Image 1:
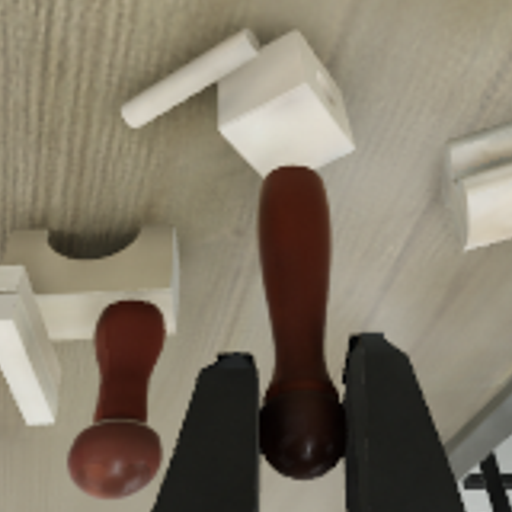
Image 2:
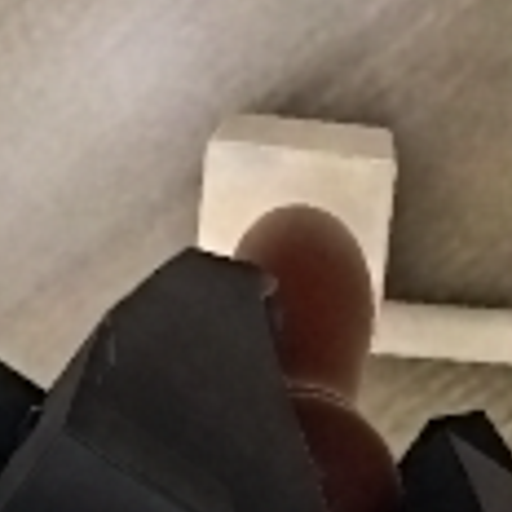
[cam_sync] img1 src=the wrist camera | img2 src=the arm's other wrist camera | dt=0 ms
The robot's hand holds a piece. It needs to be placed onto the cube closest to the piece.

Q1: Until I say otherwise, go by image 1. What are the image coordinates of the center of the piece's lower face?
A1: (292, 185)
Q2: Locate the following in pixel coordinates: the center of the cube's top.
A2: (288, 141)
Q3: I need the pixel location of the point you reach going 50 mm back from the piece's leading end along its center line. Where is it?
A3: (300, 363)
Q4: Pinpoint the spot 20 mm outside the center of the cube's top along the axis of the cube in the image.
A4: (295, 193)
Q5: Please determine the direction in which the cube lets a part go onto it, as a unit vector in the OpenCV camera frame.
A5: [-0.09, -0.64, 0.76]
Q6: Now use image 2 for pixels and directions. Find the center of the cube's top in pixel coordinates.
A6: (290, 249)
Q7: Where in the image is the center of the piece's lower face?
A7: (298, 262)
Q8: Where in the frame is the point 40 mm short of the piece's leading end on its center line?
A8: (298, 384)
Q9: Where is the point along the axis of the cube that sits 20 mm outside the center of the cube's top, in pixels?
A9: (280, 292)
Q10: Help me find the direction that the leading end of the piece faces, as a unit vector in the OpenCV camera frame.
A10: [0.07, -0.15, 0.99]
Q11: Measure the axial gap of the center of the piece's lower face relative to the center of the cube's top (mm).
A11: 14.0 mm
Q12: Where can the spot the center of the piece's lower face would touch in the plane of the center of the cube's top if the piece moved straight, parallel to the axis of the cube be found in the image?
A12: (304, 234)
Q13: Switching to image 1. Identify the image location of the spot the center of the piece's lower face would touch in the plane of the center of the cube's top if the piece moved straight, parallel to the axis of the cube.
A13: (287, 149)
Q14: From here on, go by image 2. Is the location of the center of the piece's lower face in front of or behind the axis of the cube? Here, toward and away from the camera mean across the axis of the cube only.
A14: In front
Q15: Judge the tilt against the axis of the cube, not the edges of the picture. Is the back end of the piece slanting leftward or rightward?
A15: It slants rightward.
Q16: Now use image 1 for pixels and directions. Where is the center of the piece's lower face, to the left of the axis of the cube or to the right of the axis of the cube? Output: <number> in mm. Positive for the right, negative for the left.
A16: -0.6
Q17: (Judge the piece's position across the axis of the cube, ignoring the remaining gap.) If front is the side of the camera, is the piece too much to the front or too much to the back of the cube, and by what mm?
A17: Too much to the back, 3.1 mm.
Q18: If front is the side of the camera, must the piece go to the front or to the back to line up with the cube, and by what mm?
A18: To the front, 3.1 mm.
